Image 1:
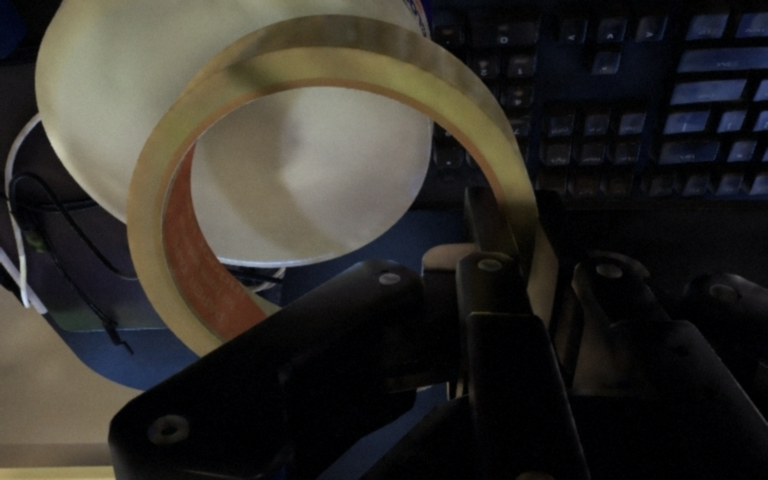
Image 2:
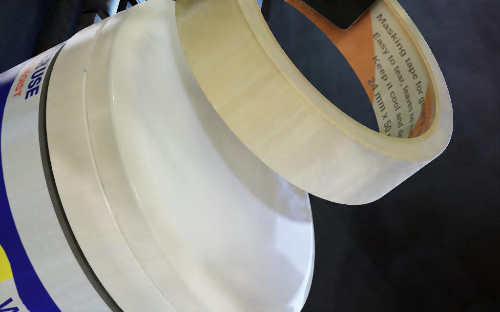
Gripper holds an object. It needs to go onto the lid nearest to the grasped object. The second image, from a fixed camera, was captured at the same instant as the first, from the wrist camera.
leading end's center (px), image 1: (341, 199)
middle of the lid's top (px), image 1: (234, 152)
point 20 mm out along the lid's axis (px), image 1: (219, 205)
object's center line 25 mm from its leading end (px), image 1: (333, 251)
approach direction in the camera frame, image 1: [0.05, -0.74, 0.67]
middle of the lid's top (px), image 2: (235, 152)
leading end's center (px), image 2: (291, 79)
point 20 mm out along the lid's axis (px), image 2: (291, 129)
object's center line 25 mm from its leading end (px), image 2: (345, 32)
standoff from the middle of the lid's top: 14.9 mm
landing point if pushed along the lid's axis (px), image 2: (252, 96)
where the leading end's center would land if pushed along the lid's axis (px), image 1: (346, 161)
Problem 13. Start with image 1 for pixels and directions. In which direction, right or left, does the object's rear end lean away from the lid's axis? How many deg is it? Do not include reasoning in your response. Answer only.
left, 3 degrees
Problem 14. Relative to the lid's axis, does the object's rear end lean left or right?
left
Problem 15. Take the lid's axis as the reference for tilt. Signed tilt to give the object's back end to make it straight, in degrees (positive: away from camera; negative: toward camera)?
+16°
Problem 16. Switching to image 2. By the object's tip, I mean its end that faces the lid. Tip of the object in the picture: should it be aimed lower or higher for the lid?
higher
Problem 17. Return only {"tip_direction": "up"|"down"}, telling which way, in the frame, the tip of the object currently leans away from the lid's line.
{"tip_direction": "down"}
